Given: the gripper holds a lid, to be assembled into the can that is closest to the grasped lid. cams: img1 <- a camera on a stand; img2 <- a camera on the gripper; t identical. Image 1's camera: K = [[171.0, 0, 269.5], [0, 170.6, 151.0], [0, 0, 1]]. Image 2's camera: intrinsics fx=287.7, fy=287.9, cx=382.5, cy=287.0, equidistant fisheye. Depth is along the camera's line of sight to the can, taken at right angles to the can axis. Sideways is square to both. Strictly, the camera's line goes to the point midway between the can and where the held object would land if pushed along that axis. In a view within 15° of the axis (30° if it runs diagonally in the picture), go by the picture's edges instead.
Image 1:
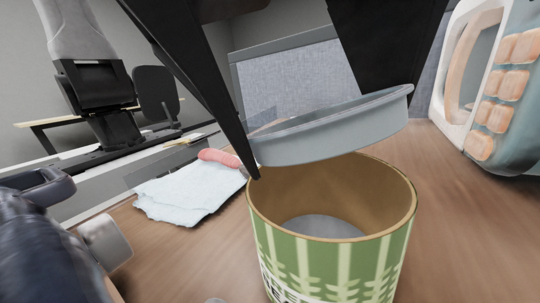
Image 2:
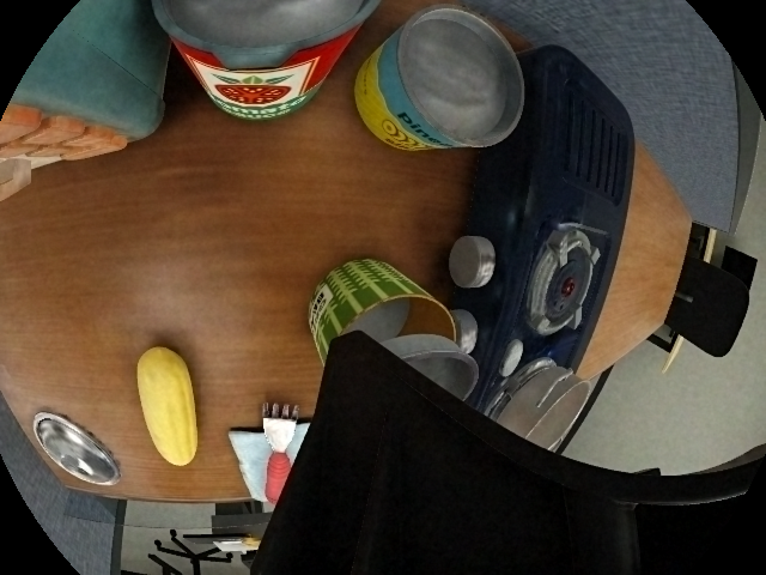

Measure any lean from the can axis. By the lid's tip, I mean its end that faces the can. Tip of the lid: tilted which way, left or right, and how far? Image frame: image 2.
11° to the right
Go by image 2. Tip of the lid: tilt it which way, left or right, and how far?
11° to the left
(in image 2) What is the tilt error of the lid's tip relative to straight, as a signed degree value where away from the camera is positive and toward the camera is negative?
-11°
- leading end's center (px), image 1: (321, 138)
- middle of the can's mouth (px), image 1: (319, 177)
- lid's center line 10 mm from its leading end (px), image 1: (314, 115)
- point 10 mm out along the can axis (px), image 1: (319, 155)
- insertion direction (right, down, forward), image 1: [0.13, 0.92, 0.38]
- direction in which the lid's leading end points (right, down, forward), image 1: [0.33, 0.93, 0.18]
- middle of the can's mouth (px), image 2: (397, 359)
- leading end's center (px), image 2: (394, 384)
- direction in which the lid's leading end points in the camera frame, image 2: [-0.29, -0.60, 0.75]
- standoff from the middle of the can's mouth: 14 mm
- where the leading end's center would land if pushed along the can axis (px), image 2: (380, 364)
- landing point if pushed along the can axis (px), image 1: (321, 167)
